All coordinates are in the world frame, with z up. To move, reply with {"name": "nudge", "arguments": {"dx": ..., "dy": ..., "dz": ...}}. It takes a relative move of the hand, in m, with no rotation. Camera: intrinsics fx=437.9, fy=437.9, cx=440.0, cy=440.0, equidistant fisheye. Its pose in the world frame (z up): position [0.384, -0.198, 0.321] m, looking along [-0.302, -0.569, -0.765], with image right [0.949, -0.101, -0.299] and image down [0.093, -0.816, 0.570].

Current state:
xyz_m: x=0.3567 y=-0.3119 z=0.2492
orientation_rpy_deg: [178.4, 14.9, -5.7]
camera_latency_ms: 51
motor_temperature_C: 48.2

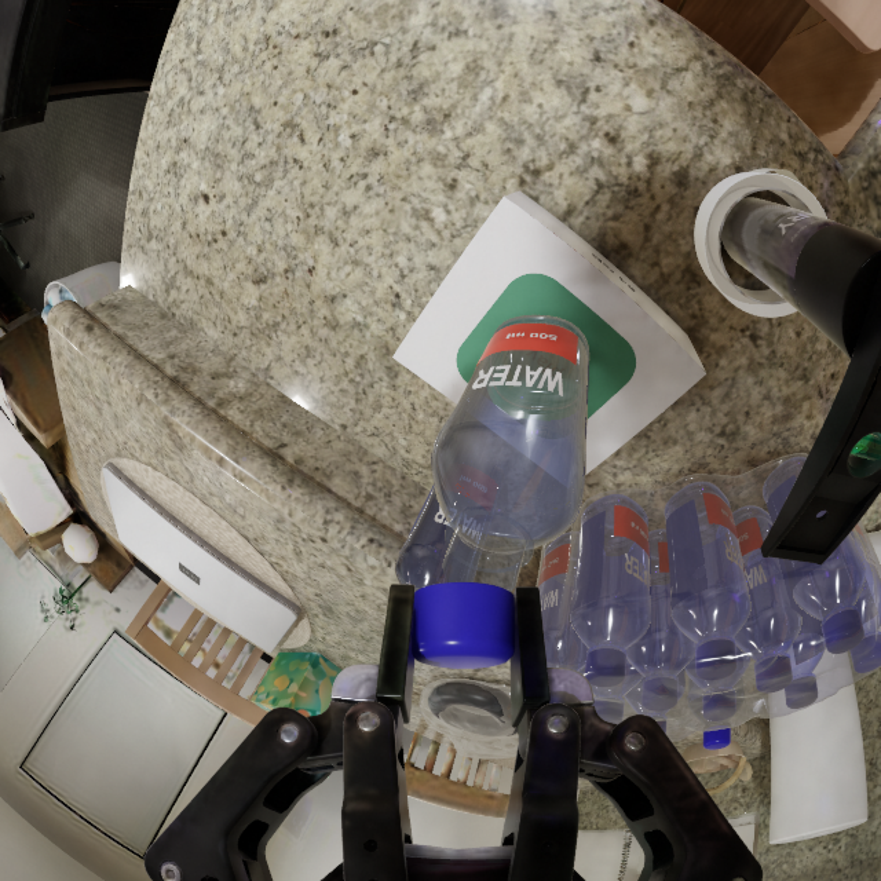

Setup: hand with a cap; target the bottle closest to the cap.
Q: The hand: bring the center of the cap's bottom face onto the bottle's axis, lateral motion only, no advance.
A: {"name": "nudge", "arguments": {"dx": 0.0013, "dy": -0.0040, "dz": 0.0000}}

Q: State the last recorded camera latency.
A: 51 ms

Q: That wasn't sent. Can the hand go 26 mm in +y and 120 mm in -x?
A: {"name": "nudge", "arguments": {"dx": -0.1200, "dy": 0.0260, "dz": 0.0000}}
